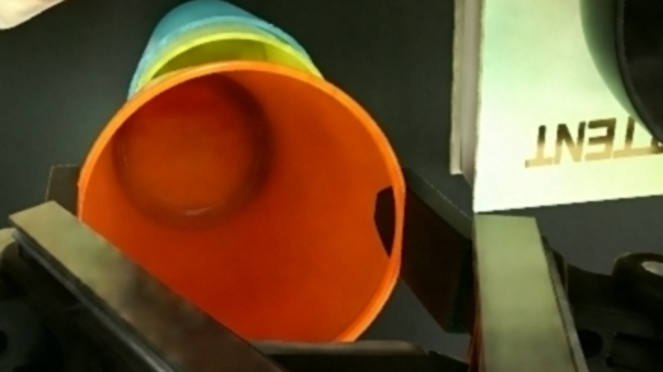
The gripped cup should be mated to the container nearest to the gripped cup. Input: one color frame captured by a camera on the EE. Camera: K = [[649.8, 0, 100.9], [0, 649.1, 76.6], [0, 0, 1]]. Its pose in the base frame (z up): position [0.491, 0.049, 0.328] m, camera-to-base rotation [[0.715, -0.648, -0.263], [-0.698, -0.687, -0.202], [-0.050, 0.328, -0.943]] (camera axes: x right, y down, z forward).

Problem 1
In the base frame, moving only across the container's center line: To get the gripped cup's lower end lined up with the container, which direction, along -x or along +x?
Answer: +x
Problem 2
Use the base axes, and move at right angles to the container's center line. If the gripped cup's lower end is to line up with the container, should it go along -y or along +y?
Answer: -y
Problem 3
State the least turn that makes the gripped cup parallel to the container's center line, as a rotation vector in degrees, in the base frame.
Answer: [7, -11, 0]
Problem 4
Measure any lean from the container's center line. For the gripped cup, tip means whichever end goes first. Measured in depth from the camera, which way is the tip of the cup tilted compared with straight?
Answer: Away from the camera
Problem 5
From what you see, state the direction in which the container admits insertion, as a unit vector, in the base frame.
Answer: [0.00, 0.00, -1.00]
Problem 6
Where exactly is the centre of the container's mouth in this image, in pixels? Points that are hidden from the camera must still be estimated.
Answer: (230, 133)
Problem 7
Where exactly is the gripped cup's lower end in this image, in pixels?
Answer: (190, 146)
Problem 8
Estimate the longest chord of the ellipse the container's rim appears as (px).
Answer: 200 px
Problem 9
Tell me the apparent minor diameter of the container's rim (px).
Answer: 179 px
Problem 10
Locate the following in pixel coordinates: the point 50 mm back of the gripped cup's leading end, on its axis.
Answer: (214, 186)
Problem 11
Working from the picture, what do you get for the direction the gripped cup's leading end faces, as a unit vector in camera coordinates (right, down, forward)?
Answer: [0.00, -0.12, 0.99]
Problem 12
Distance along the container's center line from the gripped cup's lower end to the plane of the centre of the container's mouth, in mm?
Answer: 10.6 mm
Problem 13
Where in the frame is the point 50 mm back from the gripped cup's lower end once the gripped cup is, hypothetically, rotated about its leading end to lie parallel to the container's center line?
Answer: (204, 222)
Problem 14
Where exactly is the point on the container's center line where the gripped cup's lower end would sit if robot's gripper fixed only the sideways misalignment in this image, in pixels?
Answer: (234, 145)
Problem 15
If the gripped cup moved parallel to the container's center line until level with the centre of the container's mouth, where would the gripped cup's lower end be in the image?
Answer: (188, 134)
